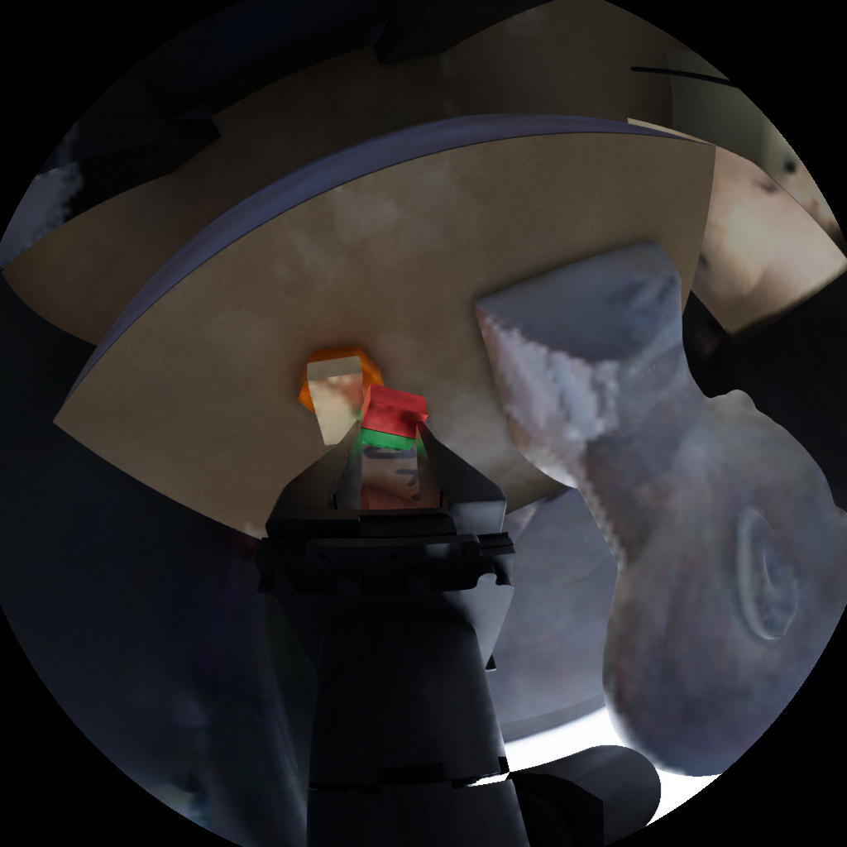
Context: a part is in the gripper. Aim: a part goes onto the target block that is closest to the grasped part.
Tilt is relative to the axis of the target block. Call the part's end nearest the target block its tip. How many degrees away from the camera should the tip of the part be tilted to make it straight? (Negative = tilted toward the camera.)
-10°

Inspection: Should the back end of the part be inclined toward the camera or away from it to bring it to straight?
The back end should be inclined 10° away from the camera.

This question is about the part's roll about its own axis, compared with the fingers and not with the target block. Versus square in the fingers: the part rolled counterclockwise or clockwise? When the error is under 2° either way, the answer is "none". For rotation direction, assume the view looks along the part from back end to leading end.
Clockwise

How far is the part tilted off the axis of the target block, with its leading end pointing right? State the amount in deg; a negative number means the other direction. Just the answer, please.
8

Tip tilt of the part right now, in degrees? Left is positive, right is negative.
-8°

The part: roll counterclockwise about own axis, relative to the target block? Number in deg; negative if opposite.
-20

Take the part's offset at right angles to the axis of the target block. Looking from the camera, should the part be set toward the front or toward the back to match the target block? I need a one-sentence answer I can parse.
It should be set toward the back.

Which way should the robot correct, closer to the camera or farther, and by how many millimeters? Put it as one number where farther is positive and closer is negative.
+1.7 mm

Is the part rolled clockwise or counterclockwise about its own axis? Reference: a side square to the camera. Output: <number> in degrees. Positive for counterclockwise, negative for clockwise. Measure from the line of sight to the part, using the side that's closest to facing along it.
-21

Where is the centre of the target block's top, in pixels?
(340, 413)

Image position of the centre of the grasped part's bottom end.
(390, 409)

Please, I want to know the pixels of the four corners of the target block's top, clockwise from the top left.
(306, 380), (362, 372), (368, 439), (324, 446)

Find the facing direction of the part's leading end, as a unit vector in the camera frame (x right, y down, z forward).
[-0.12, -0.67, 0.74]

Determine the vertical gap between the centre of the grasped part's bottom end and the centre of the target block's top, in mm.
4.6 mm

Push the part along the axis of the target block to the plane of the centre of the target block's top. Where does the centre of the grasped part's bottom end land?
(388, 403)

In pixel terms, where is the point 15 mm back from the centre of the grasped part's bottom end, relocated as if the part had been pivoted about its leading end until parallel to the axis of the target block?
(395, 429)

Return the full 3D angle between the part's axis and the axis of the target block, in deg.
12°
